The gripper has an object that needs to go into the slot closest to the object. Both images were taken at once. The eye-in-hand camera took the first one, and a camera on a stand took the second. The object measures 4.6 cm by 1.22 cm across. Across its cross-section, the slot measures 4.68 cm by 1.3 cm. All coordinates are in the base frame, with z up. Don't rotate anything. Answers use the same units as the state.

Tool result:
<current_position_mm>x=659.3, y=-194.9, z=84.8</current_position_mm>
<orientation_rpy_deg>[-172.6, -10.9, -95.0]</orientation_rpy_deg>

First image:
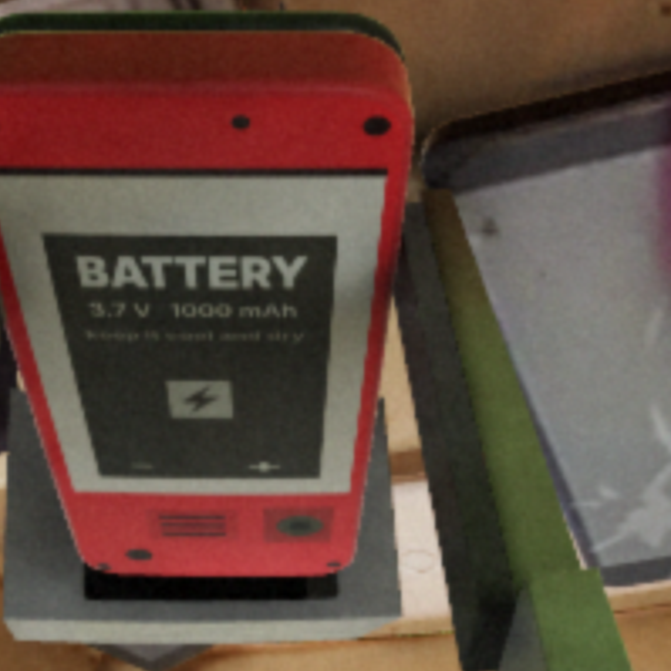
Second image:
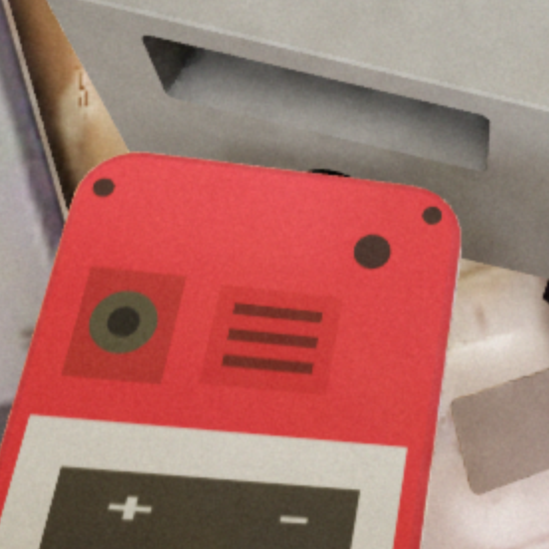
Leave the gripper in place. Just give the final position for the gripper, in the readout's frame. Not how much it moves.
x=659.3, y=-194.9, z=84.8

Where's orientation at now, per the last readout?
[-172.6, -10.9, -95.0]
